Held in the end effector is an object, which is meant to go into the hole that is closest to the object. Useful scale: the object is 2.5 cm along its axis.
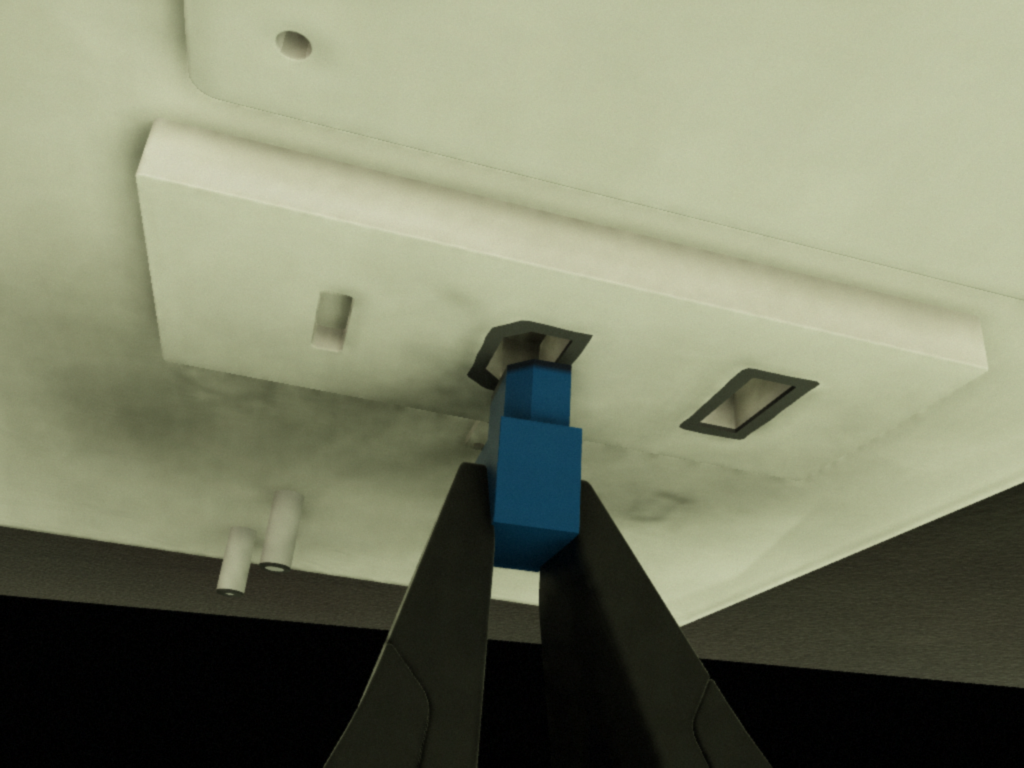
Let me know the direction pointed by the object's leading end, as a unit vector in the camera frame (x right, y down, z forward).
[0.06, -0.89, 0.45]
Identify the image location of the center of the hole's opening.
(523, 361)
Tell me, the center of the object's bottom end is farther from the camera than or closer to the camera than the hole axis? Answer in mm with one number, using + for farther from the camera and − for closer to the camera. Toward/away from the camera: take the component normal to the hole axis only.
1.9
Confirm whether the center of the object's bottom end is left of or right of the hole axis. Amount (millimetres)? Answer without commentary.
Right, 0.9 mm
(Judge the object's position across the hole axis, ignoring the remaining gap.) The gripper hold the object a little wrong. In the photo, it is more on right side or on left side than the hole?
Right side
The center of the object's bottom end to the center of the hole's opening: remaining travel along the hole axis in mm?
3.1 mm
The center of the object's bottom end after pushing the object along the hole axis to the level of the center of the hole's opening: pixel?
(528, 367)
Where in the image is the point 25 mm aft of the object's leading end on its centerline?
(517, 546)
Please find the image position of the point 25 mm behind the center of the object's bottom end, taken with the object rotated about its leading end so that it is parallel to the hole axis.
(514, 546)
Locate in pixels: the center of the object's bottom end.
(527, 386)
